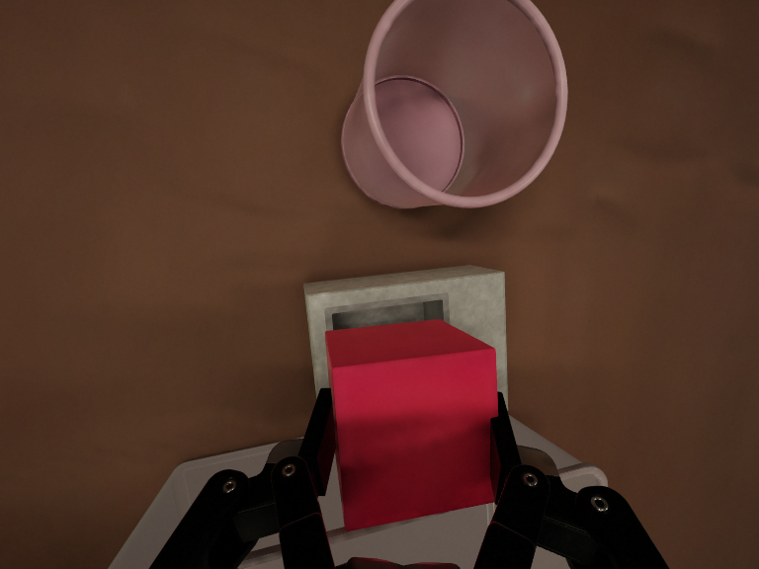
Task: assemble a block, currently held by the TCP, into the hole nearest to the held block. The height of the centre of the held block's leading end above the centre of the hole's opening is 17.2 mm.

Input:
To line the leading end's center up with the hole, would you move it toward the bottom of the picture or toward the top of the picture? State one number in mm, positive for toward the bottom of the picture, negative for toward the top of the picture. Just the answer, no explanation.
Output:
-4.8
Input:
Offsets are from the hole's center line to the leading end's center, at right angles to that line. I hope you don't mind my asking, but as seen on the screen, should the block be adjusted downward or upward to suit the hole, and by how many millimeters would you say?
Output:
Upward, 4.8 mm
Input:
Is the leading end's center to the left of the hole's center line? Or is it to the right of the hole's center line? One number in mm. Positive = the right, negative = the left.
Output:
-7.6
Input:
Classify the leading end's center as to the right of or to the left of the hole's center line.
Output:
Left
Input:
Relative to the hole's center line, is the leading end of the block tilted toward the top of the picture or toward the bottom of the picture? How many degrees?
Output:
3° down
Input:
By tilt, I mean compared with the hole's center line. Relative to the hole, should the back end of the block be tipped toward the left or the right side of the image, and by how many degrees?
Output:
Toward the right side, 3 degrees
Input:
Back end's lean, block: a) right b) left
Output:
b
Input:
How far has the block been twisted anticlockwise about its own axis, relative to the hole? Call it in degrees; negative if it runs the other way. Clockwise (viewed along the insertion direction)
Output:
-1
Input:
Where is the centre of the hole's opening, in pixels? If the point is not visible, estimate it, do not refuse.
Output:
(393, 361)
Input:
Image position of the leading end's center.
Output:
(387, 381)
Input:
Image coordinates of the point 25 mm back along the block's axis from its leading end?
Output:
(398, 400)
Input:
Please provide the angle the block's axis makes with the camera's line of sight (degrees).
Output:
23
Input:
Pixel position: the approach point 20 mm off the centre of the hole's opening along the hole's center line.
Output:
(403, 373)
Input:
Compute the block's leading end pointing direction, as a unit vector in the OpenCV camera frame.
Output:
[-0.18, -0.09, 0.98]
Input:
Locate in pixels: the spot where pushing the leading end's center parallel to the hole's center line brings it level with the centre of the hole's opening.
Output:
(380, 370)
